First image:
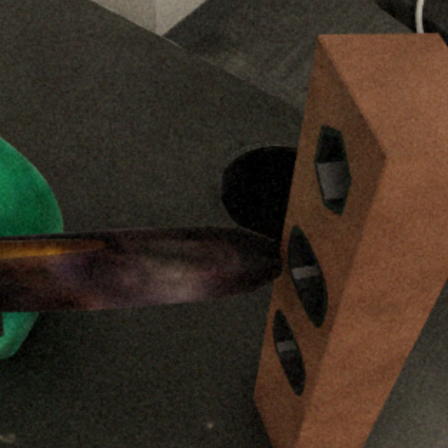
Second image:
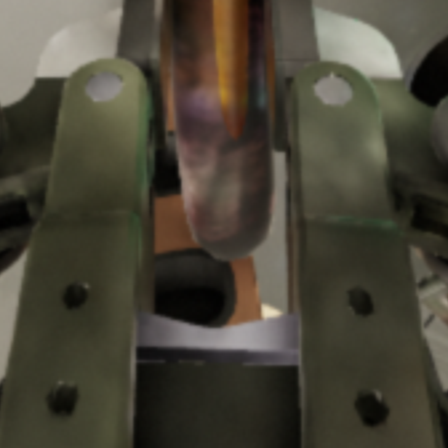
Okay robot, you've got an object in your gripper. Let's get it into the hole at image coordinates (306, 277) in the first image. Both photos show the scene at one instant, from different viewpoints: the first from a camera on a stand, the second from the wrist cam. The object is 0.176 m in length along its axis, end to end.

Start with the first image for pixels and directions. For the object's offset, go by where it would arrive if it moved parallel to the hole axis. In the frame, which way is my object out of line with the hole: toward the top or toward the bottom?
top
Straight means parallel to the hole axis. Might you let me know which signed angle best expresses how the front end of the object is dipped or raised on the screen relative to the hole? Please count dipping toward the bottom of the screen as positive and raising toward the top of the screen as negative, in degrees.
+6°
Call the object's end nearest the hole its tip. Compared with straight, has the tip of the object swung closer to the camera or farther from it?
closer
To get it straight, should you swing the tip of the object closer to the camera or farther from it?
farther
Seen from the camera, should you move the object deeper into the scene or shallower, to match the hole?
Shallower
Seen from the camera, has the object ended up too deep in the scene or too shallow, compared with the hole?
Too deep
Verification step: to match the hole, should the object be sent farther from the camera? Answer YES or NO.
NO
